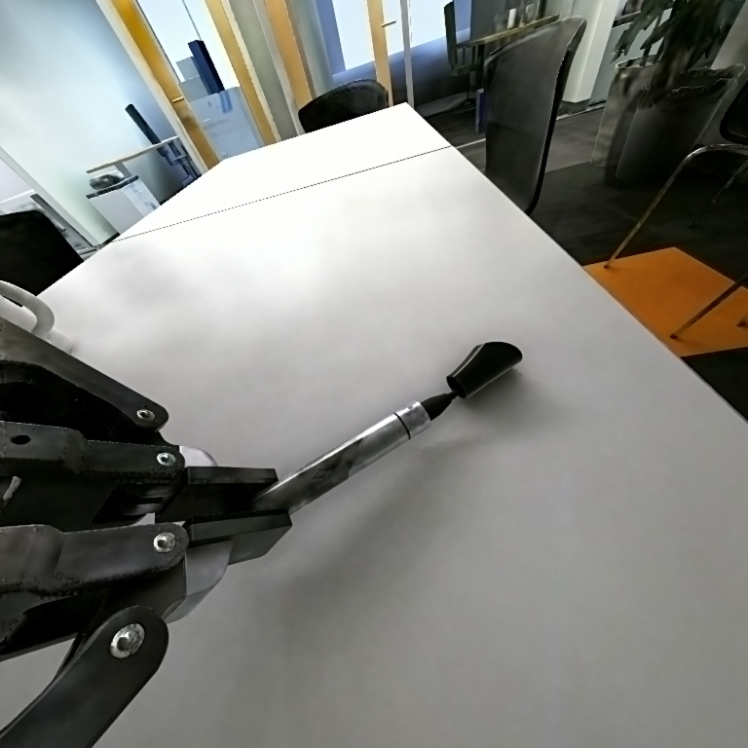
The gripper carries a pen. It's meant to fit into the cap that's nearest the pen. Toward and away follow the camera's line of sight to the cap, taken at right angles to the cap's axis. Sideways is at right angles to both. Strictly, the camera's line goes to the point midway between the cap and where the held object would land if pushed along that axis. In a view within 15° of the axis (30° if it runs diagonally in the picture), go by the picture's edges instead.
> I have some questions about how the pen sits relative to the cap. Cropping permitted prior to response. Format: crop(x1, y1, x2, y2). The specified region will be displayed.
crop(420, 360, 520, 460)
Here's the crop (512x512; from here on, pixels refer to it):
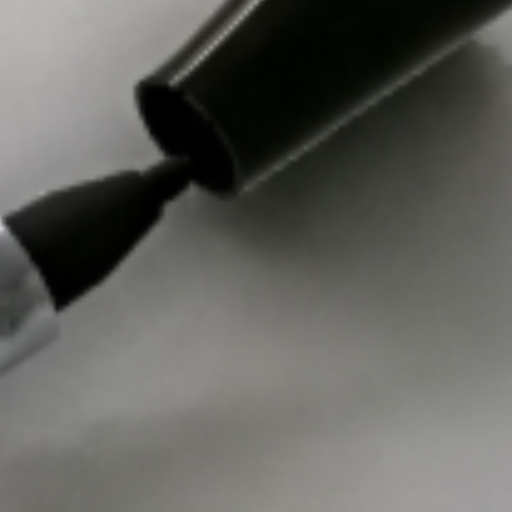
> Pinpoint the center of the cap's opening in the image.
x=187, y=138
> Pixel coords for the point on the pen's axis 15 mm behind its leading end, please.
x=79, y=233
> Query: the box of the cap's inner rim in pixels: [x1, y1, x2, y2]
[142, 84, 235, 191]
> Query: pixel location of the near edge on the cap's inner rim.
x=209, y=121
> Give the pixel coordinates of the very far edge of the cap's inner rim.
x=167, y=154
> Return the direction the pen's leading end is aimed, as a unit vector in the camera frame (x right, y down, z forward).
[0.86, -0.45, 0.25]
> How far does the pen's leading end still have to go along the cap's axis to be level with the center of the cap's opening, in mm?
2.7 mm
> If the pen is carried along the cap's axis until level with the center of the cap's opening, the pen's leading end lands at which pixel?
x=212, y=148
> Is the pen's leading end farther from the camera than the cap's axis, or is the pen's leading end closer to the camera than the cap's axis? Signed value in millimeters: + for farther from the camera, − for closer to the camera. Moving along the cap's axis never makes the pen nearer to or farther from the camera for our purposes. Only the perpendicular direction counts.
-3.3
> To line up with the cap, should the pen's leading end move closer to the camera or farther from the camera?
Farther
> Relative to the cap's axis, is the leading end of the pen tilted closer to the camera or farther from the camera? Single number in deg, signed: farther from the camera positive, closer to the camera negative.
+5
